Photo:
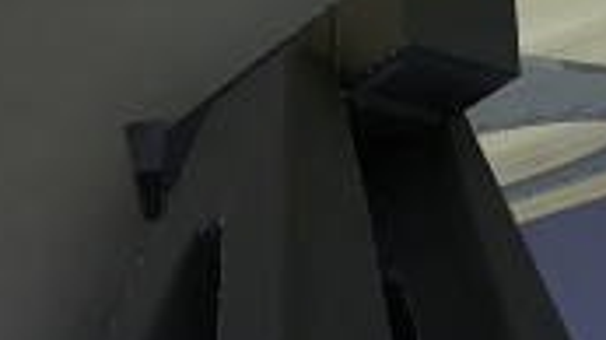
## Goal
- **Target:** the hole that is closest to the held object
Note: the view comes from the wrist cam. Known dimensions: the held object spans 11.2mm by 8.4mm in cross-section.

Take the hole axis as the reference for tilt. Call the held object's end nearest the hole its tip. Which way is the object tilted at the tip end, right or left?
Left
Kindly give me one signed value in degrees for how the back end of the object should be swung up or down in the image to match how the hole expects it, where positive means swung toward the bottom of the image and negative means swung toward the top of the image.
+7.5°
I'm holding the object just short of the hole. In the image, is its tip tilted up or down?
Down
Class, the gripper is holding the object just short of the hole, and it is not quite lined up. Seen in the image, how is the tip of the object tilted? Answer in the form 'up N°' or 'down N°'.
down 7.5°
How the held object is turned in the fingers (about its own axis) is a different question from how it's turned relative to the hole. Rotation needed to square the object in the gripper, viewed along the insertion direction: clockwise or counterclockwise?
Clockwise
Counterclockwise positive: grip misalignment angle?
+5.5°
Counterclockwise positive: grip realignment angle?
-5.5°
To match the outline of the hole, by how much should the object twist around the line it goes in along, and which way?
Anticlockwise, 16.8°.
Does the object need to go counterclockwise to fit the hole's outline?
Yes
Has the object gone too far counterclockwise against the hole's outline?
No
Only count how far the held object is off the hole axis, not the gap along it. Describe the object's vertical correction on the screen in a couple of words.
Move it up
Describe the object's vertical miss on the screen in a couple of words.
Too far down
